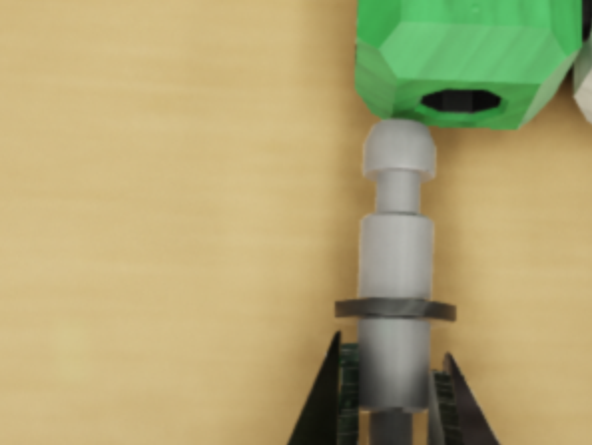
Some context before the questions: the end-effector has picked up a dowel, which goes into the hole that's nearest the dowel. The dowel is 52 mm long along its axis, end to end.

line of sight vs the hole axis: 72°
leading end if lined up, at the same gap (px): (460, 122)

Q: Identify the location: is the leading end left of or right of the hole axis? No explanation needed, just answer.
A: left

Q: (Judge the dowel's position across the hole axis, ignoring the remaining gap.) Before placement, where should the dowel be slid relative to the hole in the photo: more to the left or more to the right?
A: It should be slid more to the right.
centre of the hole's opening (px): (461, 104)
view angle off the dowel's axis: 73°
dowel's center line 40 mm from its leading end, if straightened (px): (392, 419)
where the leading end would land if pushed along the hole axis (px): (400, 107)
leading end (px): (400, 126)

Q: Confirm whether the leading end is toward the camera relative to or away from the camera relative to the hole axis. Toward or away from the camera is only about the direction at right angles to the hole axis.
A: away

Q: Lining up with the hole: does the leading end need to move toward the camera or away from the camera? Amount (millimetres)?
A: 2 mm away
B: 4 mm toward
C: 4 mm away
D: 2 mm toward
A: D
